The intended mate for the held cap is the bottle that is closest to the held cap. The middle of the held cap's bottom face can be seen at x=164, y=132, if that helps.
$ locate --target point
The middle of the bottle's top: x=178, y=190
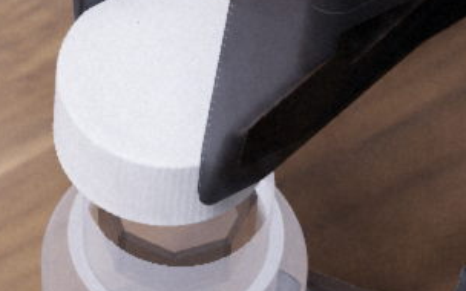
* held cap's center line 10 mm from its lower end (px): x=167, y=99
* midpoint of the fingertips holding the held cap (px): x=167, y=98
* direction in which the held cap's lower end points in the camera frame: [-0.03, 0.56, 0.83]
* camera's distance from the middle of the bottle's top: 65.9 cm
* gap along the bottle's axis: 0.35 cm
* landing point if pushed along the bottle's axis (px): x=163, y=143
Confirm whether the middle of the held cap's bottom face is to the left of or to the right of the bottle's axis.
left
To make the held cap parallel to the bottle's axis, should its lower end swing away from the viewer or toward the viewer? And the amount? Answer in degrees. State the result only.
3 deg away
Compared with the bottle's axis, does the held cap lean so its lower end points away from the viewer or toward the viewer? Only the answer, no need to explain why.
toward
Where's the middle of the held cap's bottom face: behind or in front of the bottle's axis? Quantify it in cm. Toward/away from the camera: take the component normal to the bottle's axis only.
0.88 cm behind
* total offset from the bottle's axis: 0.93 cm
